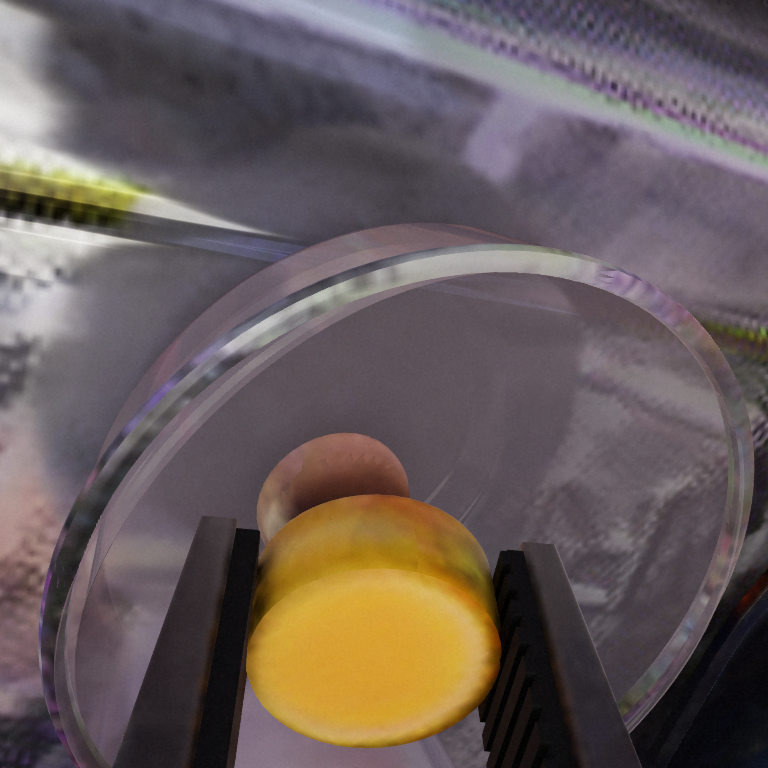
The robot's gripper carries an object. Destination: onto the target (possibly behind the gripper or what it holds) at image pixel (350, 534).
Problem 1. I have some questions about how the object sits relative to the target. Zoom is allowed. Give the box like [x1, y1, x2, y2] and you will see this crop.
[140, 350, 550, 760]
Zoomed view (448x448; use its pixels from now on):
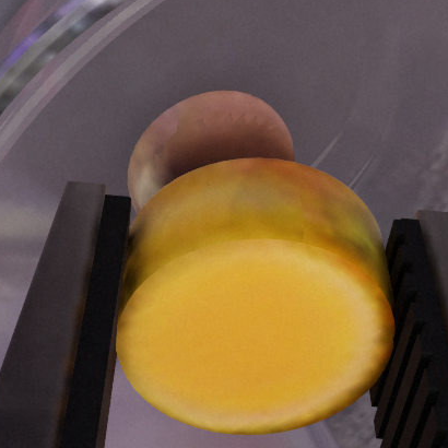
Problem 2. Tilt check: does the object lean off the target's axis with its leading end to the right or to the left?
Right
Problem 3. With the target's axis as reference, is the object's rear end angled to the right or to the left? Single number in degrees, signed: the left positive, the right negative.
17
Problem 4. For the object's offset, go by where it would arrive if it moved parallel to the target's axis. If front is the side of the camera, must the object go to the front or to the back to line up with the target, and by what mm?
To the back, 0.6 mm.
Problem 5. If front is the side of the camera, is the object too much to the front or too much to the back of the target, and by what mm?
Too much to the front, 0.6 mm.
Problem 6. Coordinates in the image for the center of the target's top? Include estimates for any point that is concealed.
[230, 201]
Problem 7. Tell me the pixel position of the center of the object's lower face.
[253, 256]
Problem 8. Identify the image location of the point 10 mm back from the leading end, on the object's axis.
[253, 315]
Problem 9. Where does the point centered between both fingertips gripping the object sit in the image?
[253, 270]
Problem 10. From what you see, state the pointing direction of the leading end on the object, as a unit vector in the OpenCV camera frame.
[-0.02, -0.48, 0.88]
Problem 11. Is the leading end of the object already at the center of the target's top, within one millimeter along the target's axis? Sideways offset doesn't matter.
No
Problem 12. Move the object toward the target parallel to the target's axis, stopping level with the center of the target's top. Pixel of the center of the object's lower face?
[225, 199]
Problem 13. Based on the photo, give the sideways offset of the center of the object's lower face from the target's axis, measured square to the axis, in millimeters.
0.8 mm
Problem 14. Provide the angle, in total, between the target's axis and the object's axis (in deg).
18 degrees
